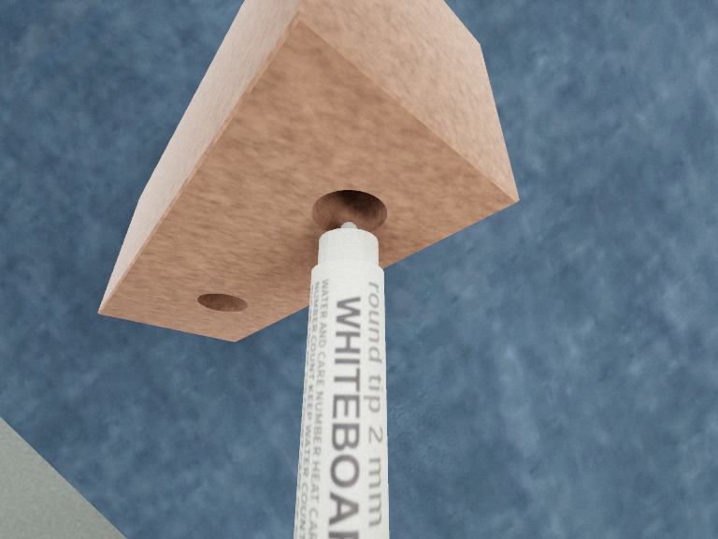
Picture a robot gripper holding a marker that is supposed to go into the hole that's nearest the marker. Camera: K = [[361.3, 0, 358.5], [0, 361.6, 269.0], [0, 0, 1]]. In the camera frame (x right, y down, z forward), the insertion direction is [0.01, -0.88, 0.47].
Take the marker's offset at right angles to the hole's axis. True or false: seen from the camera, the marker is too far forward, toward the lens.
False

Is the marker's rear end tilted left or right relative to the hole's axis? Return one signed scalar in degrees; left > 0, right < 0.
0

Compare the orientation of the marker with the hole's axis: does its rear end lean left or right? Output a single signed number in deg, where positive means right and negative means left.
0

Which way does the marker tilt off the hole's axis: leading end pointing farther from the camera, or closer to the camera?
Closer

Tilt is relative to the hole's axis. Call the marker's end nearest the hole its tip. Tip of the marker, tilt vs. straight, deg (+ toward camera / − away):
5°

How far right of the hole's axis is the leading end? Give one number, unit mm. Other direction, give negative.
0

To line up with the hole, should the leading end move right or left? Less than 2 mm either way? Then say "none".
none
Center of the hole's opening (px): x=349, y=214
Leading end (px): x=349, y=223
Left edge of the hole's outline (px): x=311, y=213
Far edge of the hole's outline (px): x=349, y=235
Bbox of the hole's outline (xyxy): [311, 189, 387, 235]
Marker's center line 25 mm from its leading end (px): x=346, y=327
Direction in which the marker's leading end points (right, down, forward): [0.01, -0.92, 0.39]
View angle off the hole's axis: 54°
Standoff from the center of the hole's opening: 0 mm
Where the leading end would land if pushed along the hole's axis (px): x=349, y=222
